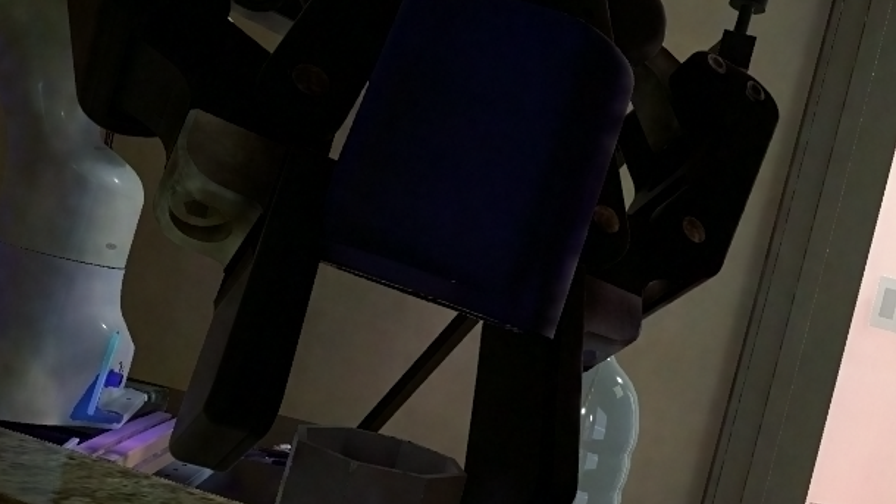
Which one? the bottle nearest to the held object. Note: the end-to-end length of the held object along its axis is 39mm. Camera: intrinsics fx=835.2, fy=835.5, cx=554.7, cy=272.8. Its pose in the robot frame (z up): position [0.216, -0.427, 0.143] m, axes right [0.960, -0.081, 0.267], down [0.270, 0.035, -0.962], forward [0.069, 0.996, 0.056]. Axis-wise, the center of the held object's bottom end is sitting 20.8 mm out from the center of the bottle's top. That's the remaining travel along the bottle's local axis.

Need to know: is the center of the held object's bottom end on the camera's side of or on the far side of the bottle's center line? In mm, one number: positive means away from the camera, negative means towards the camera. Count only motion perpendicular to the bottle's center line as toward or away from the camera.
0.1
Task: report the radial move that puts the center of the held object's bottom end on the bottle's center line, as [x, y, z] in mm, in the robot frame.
[-0.4, -0.1, 0.0]
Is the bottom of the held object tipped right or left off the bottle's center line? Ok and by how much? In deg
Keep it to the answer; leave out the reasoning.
left, 4 degrees
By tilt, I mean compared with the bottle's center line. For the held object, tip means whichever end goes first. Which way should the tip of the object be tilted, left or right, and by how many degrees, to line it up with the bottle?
Right, 4 degrees
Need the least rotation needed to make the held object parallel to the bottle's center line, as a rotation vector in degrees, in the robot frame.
[2, -4, 0]
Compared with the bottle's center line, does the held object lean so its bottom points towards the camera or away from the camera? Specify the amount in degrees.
towards, 2 degrees
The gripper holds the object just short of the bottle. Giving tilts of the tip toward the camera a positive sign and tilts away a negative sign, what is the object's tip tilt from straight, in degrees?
+2°
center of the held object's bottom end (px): [428, 299]
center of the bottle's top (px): [382, 449]
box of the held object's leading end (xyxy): [299, 254, 550, 342]
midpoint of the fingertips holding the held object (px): [375, 495]
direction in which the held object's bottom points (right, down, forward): [-0.33, 0.94, -0.10]
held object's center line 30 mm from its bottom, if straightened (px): [488, 87]
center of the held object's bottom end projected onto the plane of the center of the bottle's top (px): [385, 450]
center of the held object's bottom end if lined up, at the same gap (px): [425, 298]
